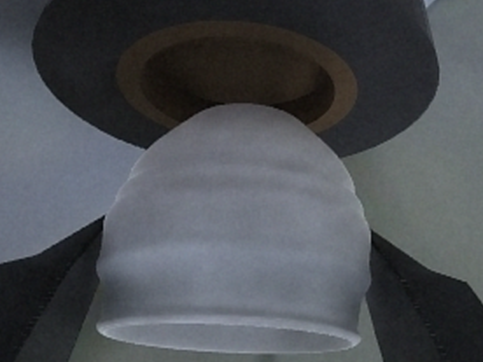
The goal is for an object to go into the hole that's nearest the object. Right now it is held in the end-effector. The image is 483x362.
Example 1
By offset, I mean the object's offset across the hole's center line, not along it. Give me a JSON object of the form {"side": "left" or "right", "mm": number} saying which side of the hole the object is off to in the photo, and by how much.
{"side": "right", "mm": 4}
